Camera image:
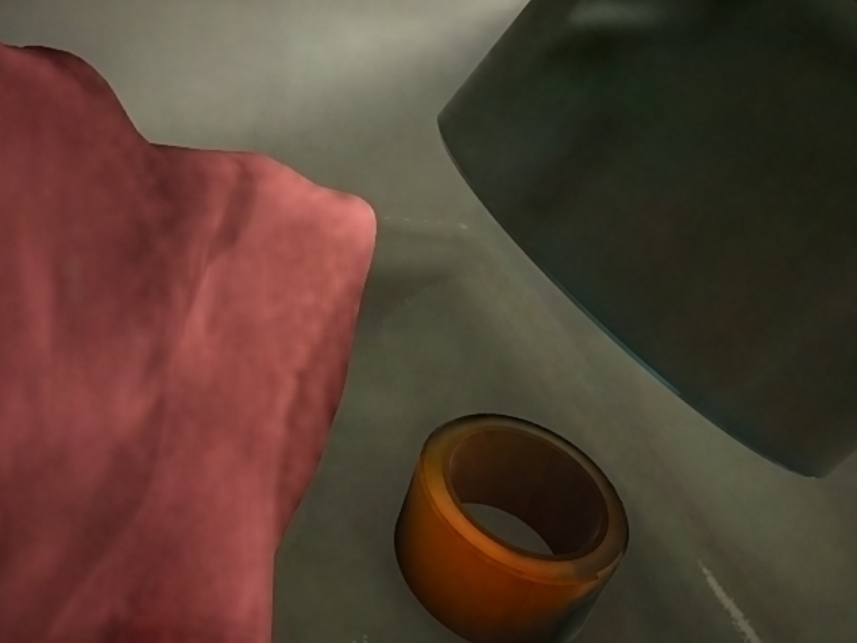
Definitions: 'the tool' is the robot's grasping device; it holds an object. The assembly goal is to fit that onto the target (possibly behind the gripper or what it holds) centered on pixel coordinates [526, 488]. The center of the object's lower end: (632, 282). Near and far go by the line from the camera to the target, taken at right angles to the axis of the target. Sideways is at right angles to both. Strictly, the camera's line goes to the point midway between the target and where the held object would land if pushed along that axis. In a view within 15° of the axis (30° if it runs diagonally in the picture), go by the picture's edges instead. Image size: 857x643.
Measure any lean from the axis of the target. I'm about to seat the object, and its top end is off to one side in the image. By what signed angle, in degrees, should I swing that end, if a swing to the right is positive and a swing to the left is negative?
-19.8°
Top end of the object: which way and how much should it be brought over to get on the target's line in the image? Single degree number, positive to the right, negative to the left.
-19.8°
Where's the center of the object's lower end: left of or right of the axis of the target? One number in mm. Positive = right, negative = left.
2
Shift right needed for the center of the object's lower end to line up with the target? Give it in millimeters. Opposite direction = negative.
-2
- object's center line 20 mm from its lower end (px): (720, 194)
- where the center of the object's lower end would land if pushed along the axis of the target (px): (530, 504)
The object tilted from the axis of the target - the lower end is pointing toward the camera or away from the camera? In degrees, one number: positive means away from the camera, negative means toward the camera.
-15.2
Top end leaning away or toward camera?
away
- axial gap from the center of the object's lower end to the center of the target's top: 54 mm
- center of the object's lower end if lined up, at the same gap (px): (626, 269)
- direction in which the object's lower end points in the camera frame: [-0.63, 0.70, 0.35]
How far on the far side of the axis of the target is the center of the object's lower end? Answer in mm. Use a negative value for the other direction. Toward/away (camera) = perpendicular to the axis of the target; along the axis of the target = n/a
-4
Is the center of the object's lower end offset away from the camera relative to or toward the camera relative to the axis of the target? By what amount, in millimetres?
toward, 4 mm
